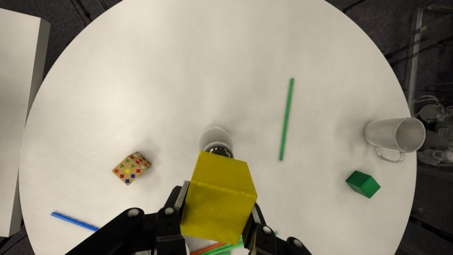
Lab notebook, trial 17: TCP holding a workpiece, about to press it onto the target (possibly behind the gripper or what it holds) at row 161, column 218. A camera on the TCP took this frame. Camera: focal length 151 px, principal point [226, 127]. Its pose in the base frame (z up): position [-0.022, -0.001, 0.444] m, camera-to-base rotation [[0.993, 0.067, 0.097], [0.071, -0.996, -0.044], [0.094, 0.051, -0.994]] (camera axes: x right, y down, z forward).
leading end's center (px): [217, 176]
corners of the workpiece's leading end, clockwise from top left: [200, 149], [247, 161], [232, 199], [189, 189]
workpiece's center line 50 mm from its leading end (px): [215, 215]
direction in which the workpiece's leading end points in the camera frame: [-0.03, -0.28, 0.96]
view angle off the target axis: 16 degrees
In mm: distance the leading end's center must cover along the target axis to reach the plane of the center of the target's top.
Can't tell exactly at this size: about 28 to 48 mm. A closer look would help.
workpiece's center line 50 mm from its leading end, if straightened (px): [220, 201]
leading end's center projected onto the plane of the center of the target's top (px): [216, 167]
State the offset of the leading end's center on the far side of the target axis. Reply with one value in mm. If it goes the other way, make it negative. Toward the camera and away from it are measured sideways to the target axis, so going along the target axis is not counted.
6.7
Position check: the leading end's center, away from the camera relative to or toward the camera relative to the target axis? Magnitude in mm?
away, 6.7 mm
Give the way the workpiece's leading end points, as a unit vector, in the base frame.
[0.04, 0.23, -0.97]
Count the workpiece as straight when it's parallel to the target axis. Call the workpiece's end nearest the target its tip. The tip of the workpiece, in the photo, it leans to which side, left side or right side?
right
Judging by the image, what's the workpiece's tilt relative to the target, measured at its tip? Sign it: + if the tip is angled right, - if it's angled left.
5°
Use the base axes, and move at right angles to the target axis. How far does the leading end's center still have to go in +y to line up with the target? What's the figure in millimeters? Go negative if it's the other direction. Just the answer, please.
7.0
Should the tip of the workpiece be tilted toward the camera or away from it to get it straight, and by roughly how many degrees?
Away from the camera, 13°
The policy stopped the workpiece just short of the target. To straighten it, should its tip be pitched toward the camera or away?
Its tip should be pitched away from the camera.
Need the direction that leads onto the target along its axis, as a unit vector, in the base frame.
[0.00, 0.00, -1.00]
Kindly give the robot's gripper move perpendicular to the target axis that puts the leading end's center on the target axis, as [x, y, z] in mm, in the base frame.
[1.1, 7.0, 0.0]
